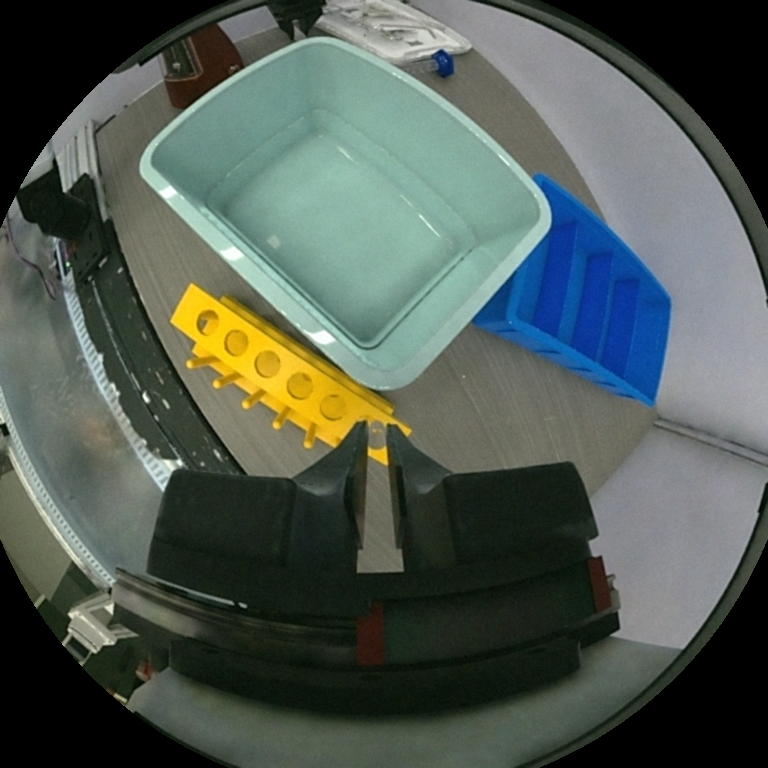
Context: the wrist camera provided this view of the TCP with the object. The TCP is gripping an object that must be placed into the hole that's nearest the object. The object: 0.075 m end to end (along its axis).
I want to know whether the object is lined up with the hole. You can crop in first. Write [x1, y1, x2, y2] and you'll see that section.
[320, 370, 420, 470]
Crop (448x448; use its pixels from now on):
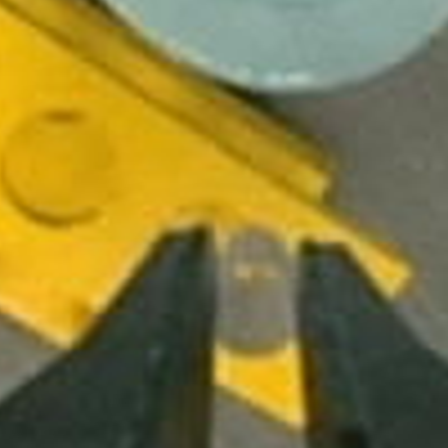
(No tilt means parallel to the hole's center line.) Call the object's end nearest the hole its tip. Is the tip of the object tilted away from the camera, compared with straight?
Yes
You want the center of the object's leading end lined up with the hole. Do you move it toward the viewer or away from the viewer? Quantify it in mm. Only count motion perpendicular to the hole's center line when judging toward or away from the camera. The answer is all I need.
Away, 2.6 mm
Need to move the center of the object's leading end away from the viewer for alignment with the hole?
Yes
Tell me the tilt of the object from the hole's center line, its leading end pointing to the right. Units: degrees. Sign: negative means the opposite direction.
3
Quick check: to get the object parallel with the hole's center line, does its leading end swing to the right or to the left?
Left
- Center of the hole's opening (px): (206, 260)
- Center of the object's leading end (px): (256, 256)
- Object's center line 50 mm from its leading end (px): (254, 286)
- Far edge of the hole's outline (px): (227, 311)
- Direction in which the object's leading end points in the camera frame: [-0.02, 0.07, 1.00]
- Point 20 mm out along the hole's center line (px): (218, 296)
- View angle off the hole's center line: 19°
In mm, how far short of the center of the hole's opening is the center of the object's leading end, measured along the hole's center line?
Can't tell exactly from this far: roughly 5 to 29 mm. A closer look would help.
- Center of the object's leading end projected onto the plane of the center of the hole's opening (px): (244, 231)
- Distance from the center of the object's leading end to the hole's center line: 8.8 mm
